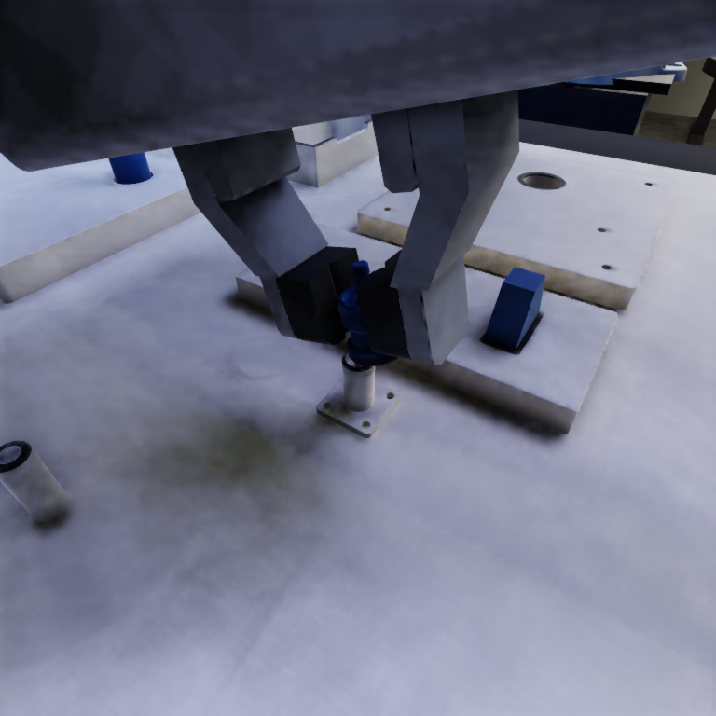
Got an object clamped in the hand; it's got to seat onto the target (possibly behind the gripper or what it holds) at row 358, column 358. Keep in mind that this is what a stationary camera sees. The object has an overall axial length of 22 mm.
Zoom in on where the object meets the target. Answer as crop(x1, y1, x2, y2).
crop(260, 220, 490, 450)
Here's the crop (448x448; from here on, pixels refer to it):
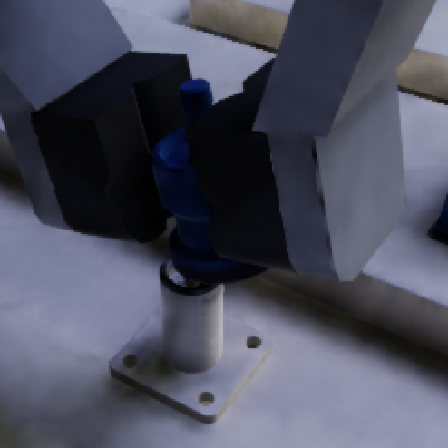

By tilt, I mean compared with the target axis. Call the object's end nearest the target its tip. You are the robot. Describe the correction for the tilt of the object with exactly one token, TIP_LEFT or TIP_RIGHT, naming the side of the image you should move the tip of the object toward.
TIP_LEFT

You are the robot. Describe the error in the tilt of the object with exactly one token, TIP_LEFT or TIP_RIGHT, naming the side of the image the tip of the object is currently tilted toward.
TIP_RIGHT

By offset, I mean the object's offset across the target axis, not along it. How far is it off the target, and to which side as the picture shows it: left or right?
4.8 mm to the right

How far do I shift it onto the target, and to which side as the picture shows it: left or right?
4.8 mm to the left

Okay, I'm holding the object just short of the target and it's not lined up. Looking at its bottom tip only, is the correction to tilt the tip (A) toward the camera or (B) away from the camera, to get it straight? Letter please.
B

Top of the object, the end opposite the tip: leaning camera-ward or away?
Away

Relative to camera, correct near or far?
Far
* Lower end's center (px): (230, 252)
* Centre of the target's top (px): (191, 270)
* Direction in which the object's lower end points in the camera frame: [0.21, 0.83, 0.52]
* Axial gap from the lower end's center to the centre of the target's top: 0.64 cm
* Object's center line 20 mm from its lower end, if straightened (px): (234, 109)
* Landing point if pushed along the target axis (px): (229, 291)
